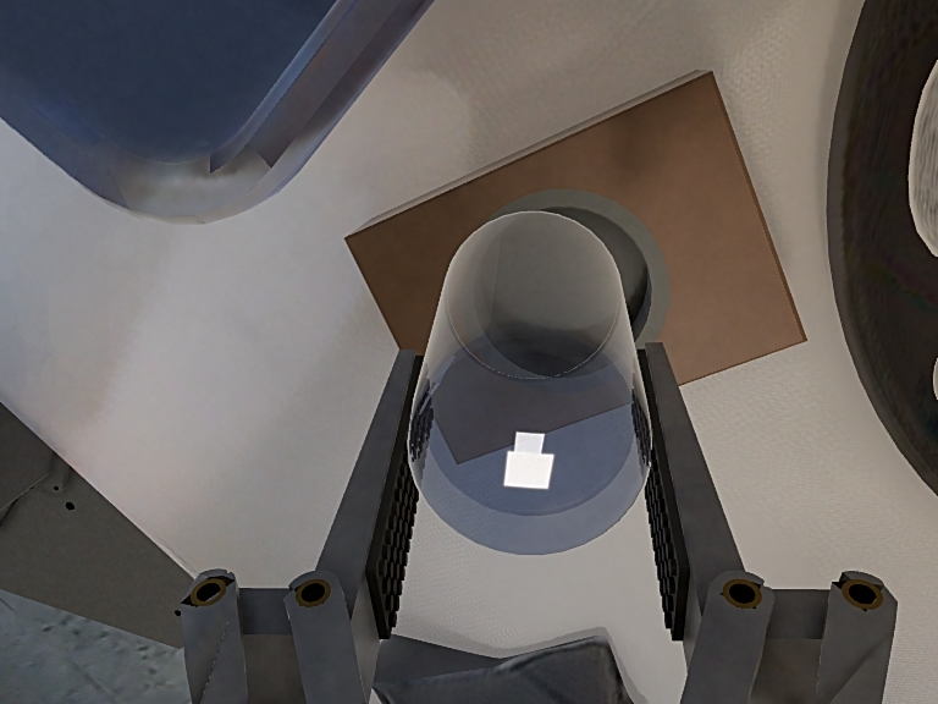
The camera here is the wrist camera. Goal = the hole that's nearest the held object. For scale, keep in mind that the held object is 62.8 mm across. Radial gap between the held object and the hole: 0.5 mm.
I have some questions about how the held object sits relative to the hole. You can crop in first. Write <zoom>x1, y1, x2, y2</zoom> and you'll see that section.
<zoom>360, 140, 730, 510</zoom>
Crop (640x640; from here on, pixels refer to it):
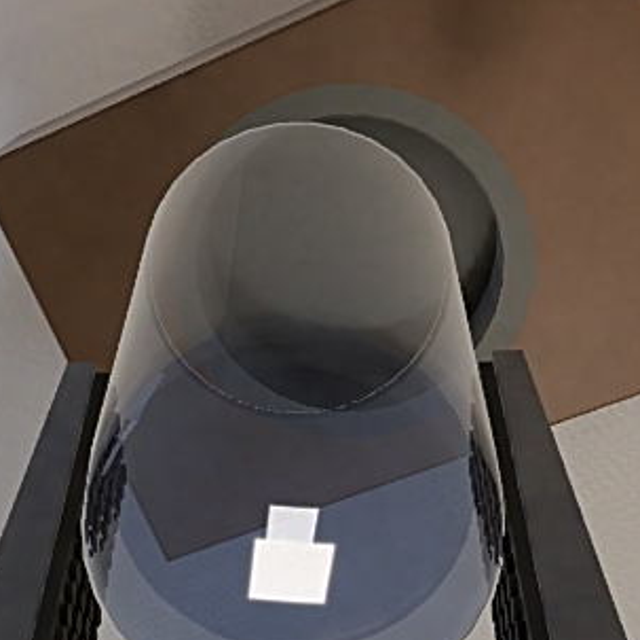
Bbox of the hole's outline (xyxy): [196, 115, 503, 411]
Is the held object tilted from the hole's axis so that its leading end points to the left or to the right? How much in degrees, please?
Left, 3.4°
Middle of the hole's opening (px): (347, 268)
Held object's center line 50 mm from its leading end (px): (295, 355)
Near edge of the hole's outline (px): (376, 116)
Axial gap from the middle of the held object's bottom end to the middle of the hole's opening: 7.5 mm
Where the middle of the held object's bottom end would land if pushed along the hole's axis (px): (299, 264)
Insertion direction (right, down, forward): [0.14, -0.33, 0.93]
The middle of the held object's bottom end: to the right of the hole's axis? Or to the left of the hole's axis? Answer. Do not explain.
Left
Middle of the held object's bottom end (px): (297, 274)
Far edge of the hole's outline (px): (320, 409)
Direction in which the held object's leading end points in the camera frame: [0.08, -0.34, 0.94]
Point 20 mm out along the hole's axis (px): (344, 295)
